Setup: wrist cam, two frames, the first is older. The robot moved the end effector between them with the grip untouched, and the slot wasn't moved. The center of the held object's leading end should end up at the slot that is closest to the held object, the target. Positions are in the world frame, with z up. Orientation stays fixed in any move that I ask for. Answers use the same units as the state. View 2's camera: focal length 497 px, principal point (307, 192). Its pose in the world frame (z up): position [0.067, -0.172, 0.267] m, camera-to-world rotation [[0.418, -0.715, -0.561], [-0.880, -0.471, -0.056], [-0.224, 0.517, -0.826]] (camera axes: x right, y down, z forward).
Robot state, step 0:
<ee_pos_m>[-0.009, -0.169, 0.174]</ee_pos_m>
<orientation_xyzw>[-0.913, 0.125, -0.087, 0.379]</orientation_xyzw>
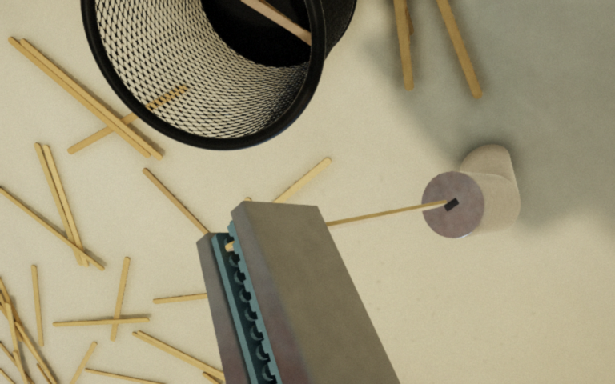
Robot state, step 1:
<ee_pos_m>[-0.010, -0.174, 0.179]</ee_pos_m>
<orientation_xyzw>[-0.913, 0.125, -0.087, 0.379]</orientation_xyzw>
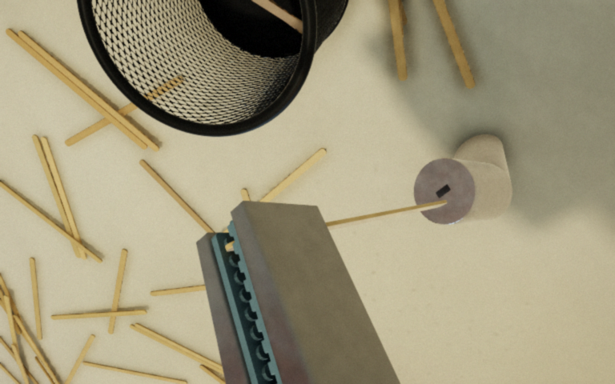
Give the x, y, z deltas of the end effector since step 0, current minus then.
[-0.001, -0.005, 0.005]
